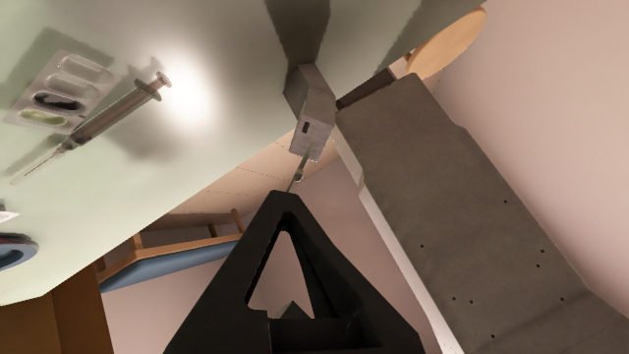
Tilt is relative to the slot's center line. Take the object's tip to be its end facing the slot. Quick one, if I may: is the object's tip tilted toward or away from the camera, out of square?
Away

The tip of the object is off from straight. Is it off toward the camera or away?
away

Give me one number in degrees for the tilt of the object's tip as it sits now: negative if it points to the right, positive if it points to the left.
-9°

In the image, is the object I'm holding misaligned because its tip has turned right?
Yes

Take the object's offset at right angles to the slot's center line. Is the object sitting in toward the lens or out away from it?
out

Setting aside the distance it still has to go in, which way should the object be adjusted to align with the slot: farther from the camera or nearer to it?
Nearer

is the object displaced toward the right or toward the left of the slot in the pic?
toward the right

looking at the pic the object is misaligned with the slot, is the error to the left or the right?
to the right
